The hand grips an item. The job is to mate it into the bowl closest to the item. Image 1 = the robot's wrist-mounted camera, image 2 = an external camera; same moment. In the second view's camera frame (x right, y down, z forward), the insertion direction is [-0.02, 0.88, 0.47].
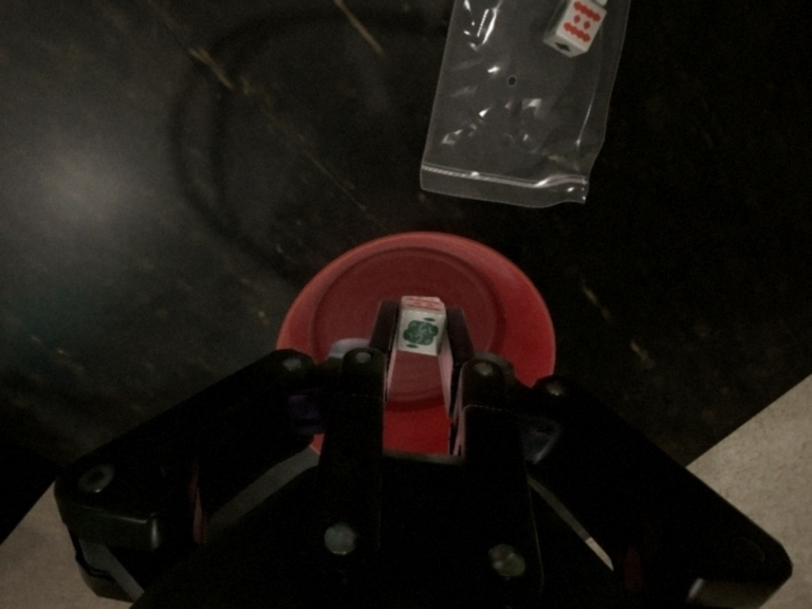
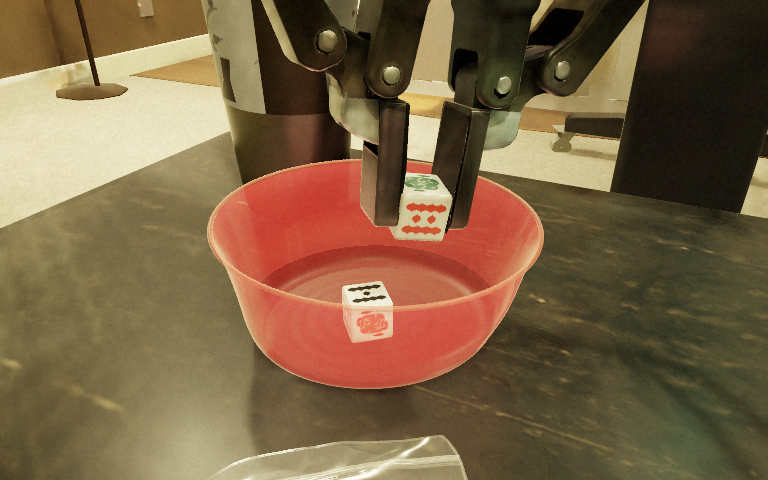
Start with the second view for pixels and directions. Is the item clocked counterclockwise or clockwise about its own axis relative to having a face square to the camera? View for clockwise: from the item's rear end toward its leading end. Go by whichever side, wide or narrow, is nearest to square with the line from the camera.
Counterclockwise
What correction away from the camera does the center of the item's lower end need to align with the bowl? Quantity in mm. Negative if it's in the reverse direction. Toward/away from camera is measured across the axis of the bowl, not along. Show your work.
The second view: leading end at (411, 228), bowl at (376, 214)
The first view: leading end at (420, 318), bowl at (419, 372)
Let g be the gap along the axis, d the offset away from the second view's camera, and s the offset to the right in the second view
s ≈ 12.0 mm
In the second view it looks -4.2 mm out along the axis: 0.9 g + 0.43 d - 0.01 s = -4.2
In the first view it looks 6.0 mm across the axis (right is positive): -0.6 d - 0.8 s = 6.0
Solving: g = 7.9 mm, d = -26.0 mm
=> 26.0
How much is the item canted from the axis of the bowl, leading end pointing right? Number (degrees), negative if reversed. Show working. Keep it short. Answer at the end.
Leading end at (411, 228)
10 mm back along its center line: (418, 200)
If it were straight, that would be at (412, 199)
The difference has a component of 5.1 px right
At about 3.22 px/mm, that's 5.1 / 3.22 = 1.6 mm
Its rear end leans asin(1.6 / 10) = 9° that way, so its leading end points left
=> -9
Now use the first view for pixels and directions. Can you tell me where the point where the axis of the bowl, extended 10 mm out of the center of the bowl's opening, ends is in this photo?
(422, 385)
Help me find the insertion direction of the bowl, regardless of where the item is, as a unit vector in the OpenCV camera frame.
[-0.11, -0.36, 0.92]
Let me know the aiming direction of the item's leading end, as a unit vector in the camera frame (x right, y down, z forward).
[0.02, -0.28, 0.96]
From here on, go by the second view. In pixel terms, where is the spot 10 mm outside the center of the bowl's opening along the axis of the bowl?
(377, 189)
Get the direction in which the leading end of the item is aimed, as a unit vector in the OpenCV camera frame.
[-0.18, 0.85, 0.50]
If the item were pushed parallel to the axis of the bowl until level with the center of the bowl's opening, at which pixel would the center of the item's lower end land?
(410, 250)
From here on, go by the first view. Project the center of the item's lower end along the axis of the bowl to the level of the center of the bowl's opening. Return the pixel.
(417, 310)
